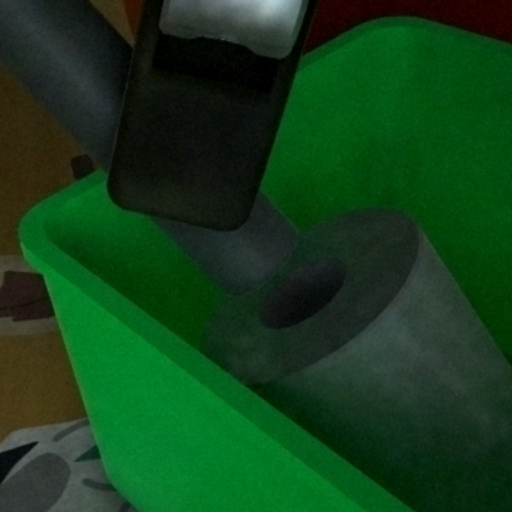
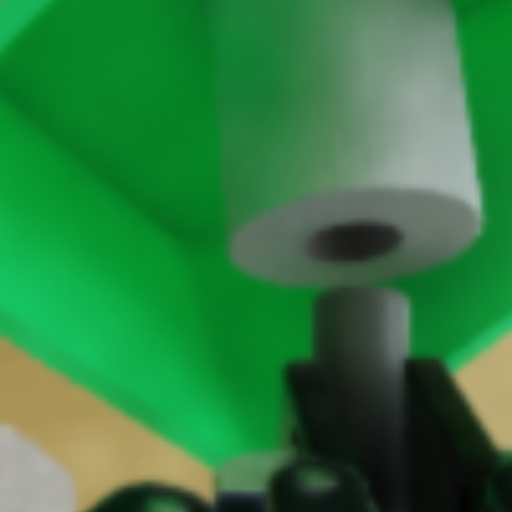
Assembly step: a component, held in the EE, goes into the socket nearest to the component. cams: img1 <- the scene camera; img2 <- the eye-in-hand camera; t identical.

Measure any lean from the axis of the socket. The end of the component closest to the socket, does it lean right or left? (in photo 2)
It leans right.
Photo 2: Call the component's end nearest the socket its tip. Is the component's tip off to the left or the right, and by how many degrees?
The right, 5°
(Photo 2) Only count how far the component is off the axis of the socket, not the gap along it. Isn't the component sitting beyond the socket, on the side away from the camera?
Yes
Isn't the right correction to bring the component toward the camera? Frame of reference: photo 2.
Yes
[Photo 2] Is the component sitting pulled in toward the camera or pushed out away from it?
Pushed out away from the camera, 2.2 mm.
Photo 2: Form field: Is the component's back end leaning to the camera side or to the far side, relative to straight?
The back end leans 5° to the far side.
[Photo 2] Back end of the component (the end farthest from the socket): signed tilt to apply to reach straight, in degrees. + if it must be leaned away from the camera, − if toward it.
-5°
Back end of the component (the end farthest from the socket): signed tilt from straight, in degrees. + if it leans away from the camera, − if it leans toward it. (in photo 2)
5°
